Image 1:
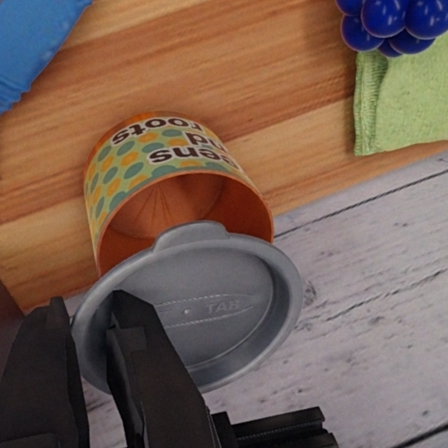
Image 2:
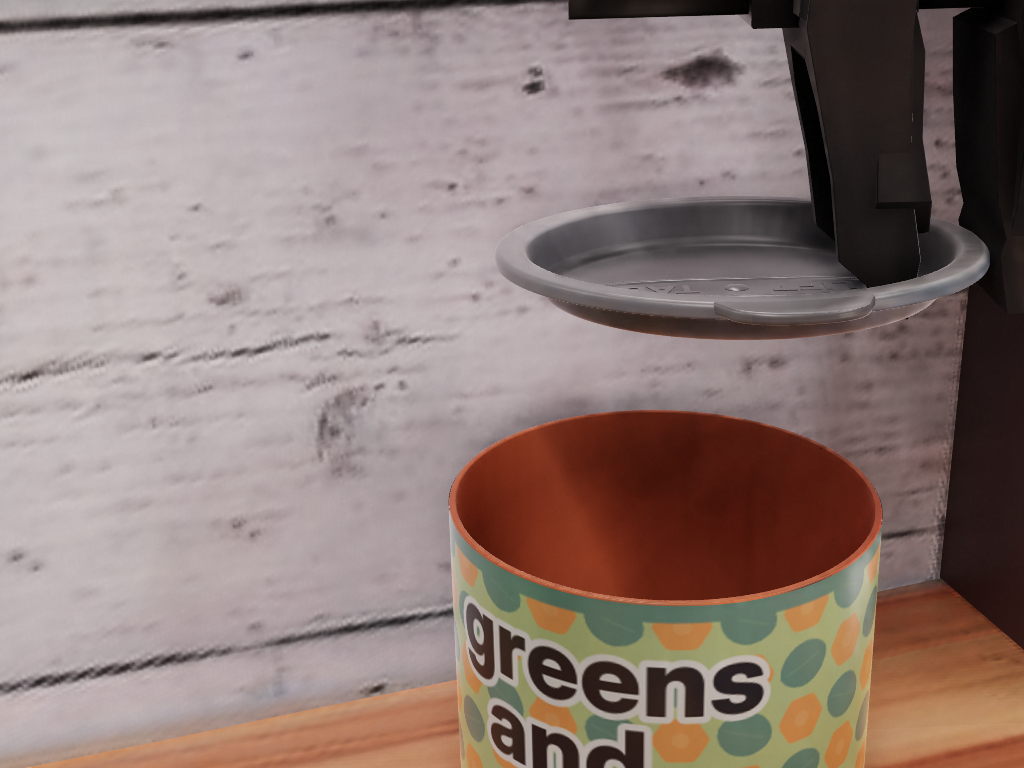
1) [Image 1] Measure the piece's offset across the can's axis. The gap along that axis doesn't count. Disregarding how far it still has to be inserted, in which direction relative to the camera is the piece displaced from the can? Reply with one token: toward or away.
toward
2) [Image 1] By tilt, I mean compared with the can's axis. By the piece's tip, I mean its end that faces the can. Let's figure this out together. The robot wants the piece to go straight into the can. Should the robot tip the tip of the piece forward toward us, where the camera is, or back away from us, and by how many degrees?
Back away from us, 5 degrees.
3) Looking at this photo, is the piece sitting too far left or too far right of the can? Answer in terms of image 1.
It's sitting too far left.
